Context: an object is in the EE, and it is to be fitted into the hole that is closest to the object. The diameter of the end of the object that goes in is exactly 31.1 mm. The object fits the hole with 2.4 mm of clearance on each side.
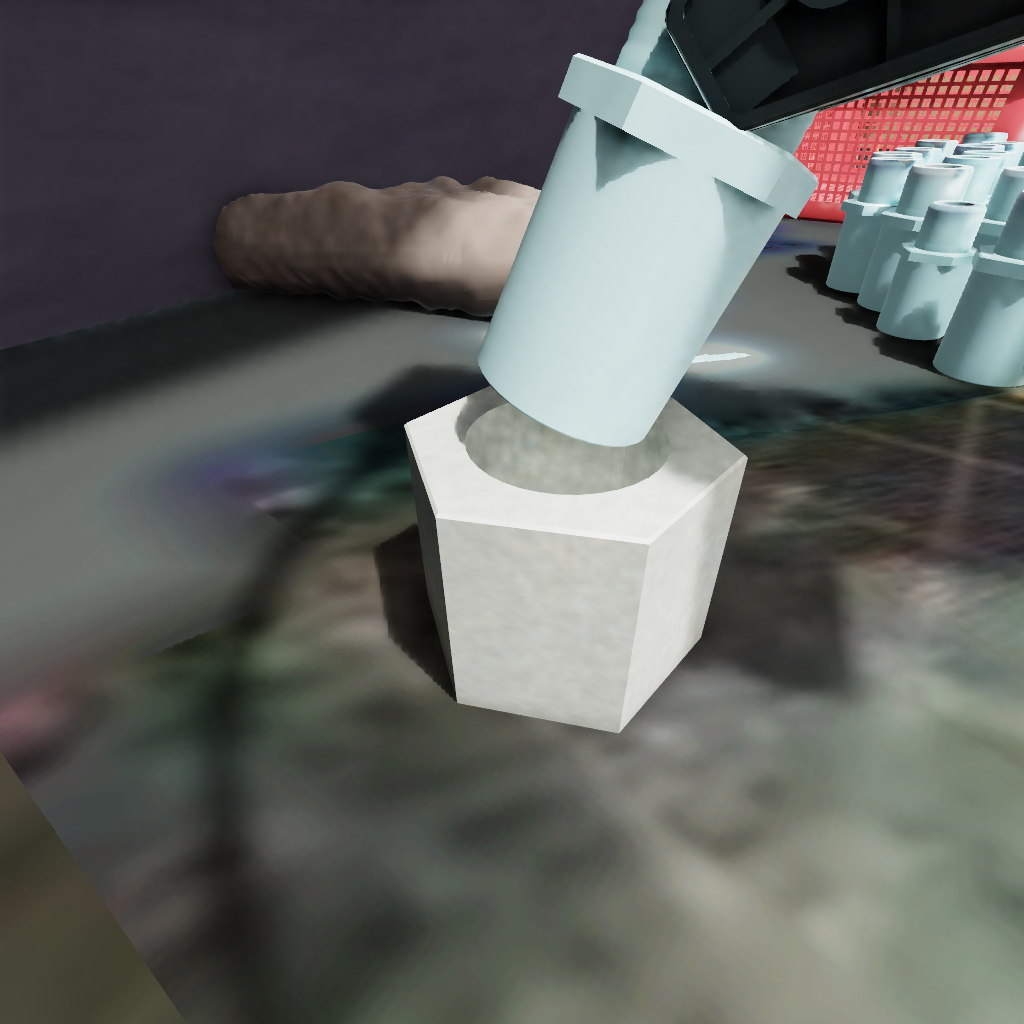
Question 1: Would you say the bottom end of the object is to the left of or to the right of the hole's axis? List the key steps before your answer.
Leading end at [563, 392], hole at [566, 437]
Gap along the axis ≈ 8.7 mm
Pushed straight in, it lands at [561, 437]
Its miss has a component of 4.7 px left
Scale that way ≈ 5.65 px/mm
Offset = 4.7 / 5.65 = 0.8 mm
Final answer: left
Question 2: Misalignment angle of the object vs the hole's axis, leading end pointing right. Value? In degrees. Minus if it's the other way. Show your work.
Leading end at [563, 392]
30 mm back along its center line: [655, 208]
If it were straight, that would be at [571, 189]
The difference has a component of 85.7 px right
At about 7.28 px/mm, that's 85.7 / 7.28 = 11.8 mm
Its back end leans asin(11.8 / 30) = 23° that way, so its leading end points left
Final answer: -23
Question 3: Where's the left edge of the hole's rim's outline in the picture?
[465, 434]
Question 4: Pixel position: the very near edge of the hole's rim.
[564, 494]
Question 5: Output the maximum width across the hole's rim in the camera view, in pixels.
205
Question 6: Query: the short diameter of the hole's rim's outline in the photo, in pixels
99
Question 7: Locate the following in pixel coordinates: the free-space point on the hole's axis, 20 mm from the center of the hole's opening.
[571, 325]
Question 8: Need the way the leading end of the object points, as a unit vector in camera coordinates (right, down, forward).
[-0.38, 0.74, 0.56]
